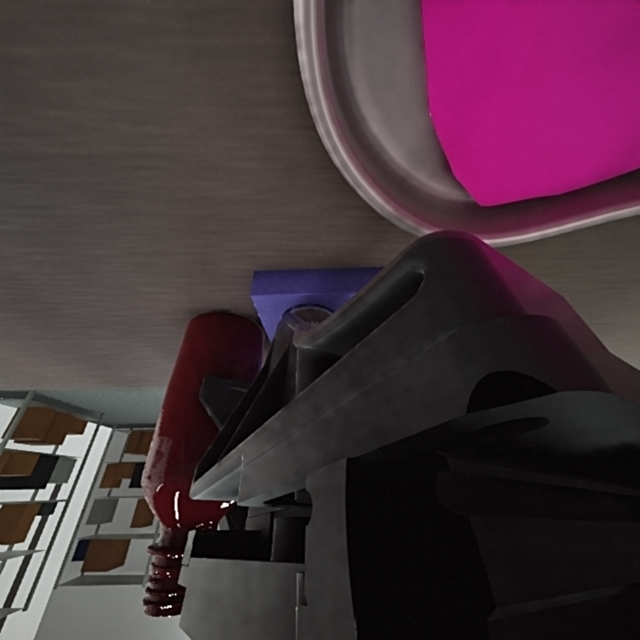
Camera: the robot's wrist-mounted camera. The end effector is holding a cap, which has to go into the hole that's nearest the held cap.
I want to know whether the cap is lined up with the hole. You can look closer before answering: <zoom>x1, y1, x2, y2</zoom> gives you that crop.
<zoom>240, 250, 350, 360</zoom>
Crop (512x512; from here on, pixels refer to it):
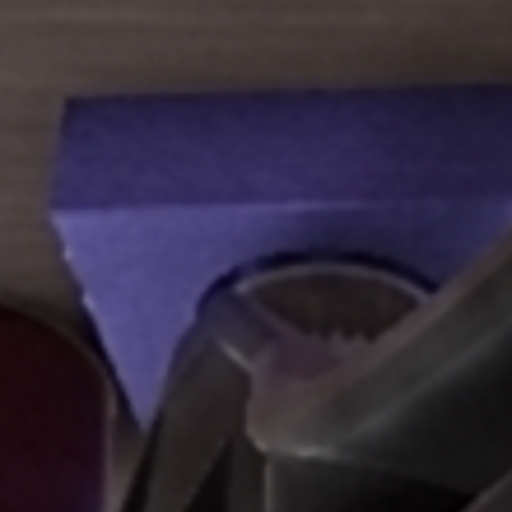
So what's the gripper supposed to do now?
Swing the cap's back end 8° away from the camera, pivoting on its leading end. Shift the cap 1 mm away from the camera. Then slide it straight in.
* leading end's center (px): (324, 348)
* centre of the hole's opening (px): (325, 322)
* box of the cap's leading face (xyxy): [195, 261, 451, 422]
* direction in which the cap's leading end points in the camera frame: [-0.04, -0.77, 0.64]
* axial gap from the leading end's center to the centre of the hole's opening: 4 mm
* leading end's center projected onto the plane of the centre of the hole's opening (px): (325, 320)
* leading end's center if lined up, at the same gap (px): (324, 351)
